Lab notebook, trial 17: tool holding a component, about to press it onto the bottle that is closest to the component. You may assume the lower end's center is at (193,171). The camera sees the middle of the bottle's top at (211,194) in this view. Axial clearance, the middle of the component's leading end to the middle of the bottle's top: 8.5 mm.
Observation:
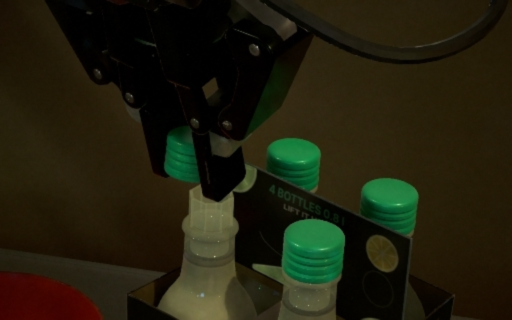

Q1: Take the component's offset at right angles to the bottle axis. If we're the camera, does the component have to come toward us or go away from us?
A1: toward us
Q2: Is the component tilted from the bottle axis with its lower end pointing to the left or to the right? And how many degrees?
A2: Left, 4°
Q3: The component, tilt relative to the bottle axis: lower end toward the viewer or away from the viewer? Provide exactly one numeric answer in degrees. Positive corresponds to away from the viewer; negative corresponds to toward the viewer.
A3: -5
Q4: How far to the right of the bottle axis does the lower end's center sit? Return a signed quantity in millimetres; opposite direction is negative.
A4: -8.6
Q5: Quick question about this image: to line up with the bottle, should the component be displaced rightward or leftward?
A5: It should be displaced rightward.
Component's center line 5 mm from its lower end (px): (194,161)
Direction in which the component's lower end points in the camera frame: [-0.11, 0.92, 0.38]
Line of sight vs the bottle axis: 61°
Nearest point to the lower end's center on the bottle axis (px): (212,177)
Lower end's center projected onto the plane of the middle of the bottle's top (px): (192,188)
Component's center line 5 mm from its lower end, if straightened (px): (193,161)
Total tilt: 6°
